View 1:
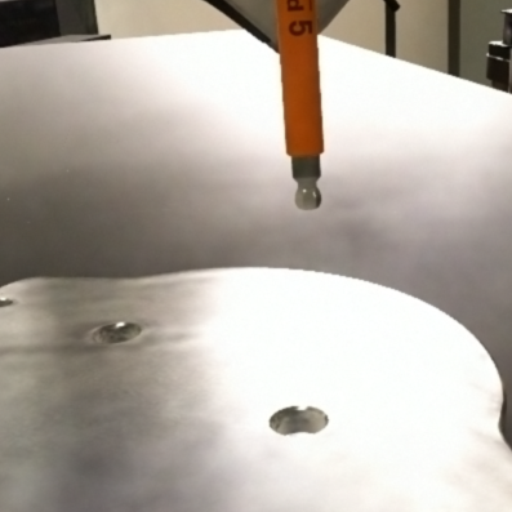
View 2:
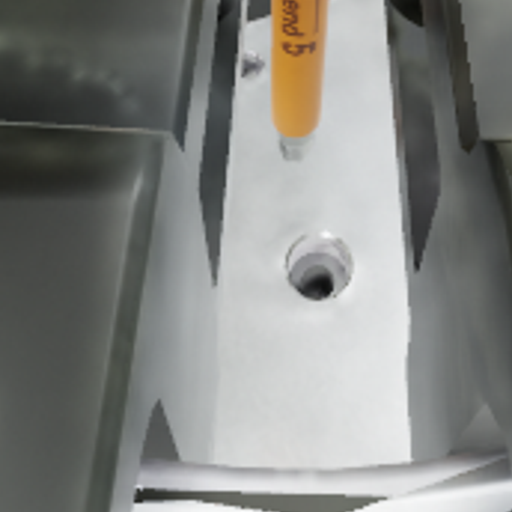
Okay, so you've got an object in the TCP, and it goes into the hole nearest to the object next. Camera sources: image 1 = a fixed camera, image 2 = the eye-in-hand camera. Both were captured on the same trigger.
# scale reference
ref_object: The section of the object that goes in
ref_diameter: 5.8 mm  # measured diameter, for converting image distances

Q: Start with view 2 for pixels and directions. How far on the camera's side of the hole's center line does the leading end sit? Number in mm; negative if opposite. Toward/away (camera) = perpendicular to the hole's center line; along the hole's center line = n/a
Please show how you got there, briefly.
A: View 2: leading end at [294, 150], hole at [319, 265]
View 1: leading end at [308, 208], hole at [298, 420]
Let g be the gap along the axis, d the offset away from view 2's camera, and s the offset to the right in view 2
s ≈ -5.2 mm
In view 2 it looks 16.0 mm out along the axis: 0.45 g + 0.9 d + 0.02 s = 16.0
In view 1 it looks 42.9 mm out along the axis: 0.86 g - 0.5 d - 0.07 s = 42.9
Solving: g = 46.4 mm, d = -5.3 mm
So: +5.3
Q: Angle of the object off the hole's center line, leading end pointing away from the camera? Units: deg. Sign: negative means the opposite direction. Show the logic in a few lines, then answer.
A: Leading end at [294, 150]
30 mm back along its center line: [298, 47]
If it were straight, that would be at [299, 31]
The difference has a component of 15.8 px closer to the camera
At about 5.93 px/mm, that's 15.8 / 5.93 = 2.7 mm
Its rear end leans asin(2.7 / 30) = 5° that way, so its leading end points farther from the camera
So: +5
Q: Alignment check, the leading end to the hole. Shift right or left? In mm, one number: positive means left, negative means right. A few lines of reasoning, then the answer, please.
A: Leading end at [294, 150], hole at [319, 265]
Gap along the axis ≈ 46.3 mm
Pushed straight in, it lands at [289, 292]
Its miss has a component of 28.0 px left
Scale that way ≈ 5.37 px/mm
Offset = 28.0 / 5.37 = 5.2 mm
So: -5.2
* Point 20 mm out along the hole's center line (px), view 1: [294, 337]
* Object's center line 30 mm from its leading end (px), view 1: [299, 58]
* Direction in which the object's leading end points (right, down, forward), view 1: [0.06, 0.96, 0.28]
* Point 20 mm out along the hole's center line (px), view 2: [322, 209]
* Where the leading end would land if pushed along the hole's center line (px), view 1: [317, 406]
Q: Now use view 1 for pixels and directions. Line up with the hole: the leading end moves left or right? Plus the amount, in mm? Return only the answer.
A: Left, 4.3 mm
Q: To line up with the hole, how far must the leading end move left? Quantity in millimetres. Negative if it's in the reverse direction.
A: +4.3
